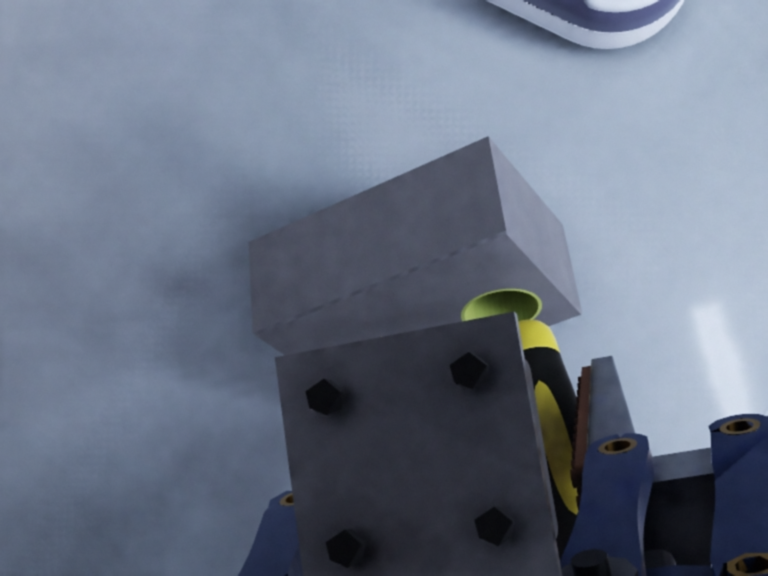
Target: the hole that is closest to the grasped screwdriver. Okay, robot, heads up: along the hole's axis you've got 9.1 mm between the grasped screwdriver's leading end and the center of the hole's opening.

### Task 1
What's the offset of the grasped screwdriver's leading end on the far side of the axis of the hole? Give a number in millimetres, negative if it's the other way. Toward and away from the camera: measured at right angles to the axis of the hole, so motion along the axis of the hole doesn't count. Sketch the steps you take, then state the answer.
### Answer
Leading end at x=521, y=328, hole at x=501, y=311
Gap along the axis ≈ 9.1 mm
Pushed straight in, it lands at x=515, y=295
Its miss has a component of 13.3 px toward the camera
Scale that way ≈ 2.21 px/mm
Offset = 13.3 / 2.21 = 6.0 mm
Final answer: -6.0
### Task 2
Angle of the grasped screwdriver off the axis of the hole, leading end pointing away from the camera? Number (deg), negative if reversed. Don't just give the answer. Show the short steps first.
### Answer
If it were straight, the grasped screwdriver would be seen about 60° from end-on
It's seen about 59° from end-on
Its back end leans 60 - 59 = 1° toward the camera, so its leading end points away from the camera
Final answer: 1
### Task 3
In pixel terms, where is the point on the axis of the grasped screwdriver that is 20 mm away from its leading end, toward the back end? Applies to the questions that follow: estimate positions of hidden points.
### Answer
x=542, y=405
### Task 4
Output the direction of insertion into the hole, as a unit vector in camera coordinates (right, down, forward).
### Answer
[-0.10, -0.84, 0.54]
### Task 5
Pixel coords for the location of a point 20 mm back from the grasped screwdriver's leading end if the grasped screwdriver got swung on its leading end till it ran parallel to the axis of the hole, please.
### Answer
x=536, y=407
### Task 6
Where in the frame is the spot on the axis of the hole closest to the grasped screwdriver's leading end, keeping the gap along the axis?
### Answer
x=507, y=344
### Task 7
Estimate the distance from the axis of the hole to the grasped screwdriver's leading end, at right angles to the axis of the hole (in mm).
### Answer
7.1 mm
